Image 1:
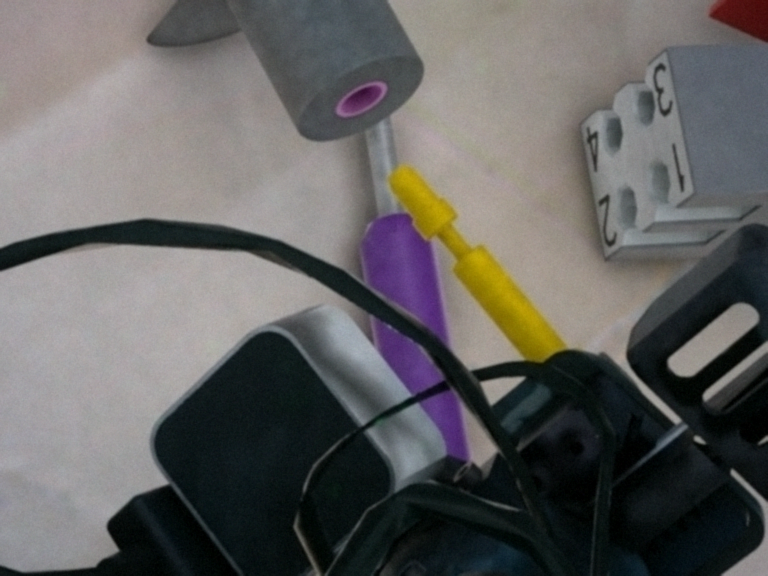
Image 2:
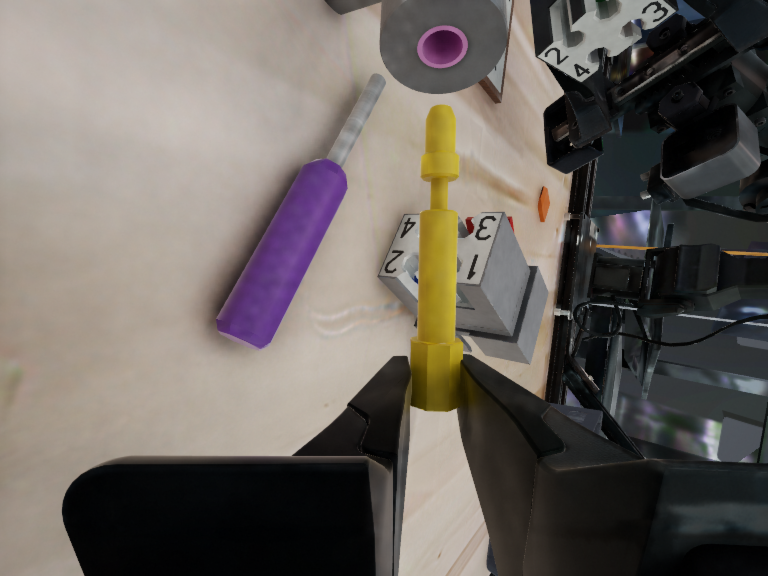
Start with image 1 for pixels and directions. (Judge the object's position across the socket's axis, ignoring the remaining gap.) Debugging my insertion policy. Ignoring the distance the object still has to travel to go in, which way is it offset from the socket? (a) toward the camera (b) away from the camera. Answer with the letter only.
a
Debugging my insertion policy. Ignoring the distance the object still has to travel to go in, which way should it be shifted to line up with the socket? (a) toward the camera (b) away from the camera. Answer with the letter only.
b
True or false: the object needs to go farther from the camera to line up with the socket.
True
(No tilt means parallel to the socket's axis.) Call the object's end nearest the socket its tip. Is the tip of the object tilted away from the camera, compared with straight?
No
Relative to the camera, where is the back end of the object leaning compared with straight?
Away from the camera
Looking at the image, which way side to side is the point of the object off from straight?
Left
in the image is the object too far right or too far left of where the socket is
too far left
